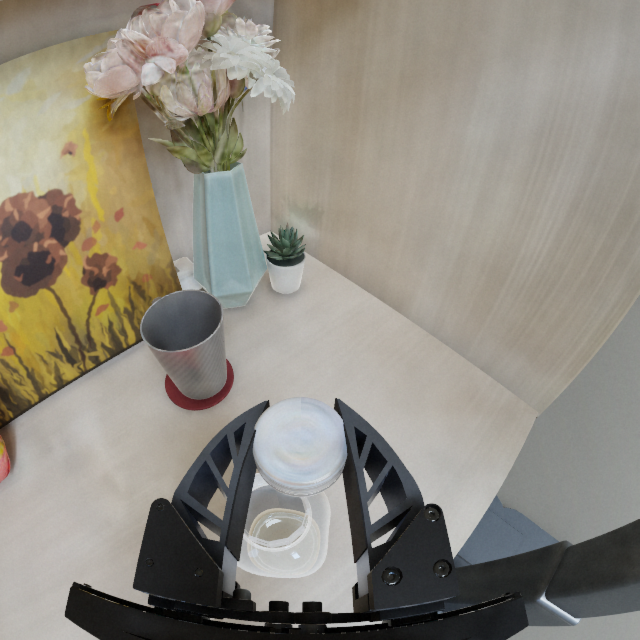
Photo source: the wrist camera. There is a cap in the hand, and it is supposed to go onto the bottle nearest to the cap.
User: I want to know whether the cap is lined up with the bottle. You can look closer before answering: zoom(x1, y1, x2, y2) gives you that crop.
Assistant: zoom(150, 330, 430, 610)
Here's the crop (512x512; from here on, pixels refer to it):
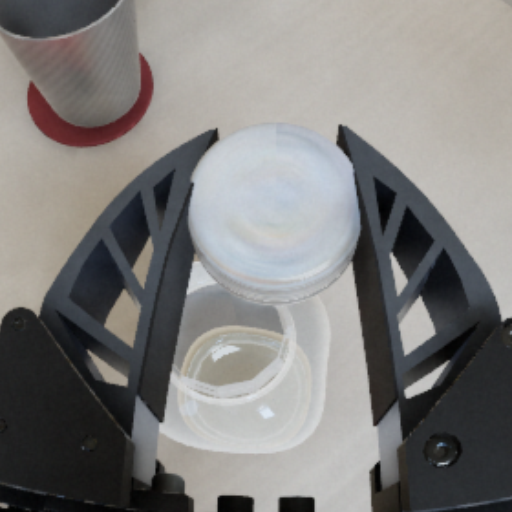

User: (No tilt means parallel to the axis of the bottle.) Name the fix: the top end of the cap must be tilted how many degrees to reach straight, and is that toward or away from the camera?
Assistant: 6 degrees away from the camera

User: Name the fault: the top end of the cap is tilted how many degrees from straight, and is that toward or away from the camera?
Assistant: 6 degrees toward the camera

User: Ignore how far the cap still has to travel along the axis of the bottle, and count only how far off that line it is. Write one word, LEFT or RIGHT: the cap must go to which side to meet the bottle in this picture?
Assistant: LEFT

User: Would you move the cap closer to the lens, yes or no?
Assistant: Yes

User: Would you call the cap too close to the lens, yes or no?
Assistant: No

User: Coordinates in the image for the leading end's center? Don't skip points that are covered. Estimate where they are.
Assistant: (275, 224)

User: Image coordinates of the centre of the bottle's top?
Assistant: (219, 323)

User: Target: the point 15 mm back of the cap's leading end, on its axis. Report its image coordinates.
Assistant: (275, 207)

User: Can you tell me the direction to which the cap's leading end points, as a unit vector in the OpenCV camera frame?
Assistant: [-0.05, 0.62, 0.78]

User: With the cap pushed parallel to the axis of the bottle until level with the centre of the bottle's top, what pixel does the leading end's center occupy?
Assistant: (274, 239)
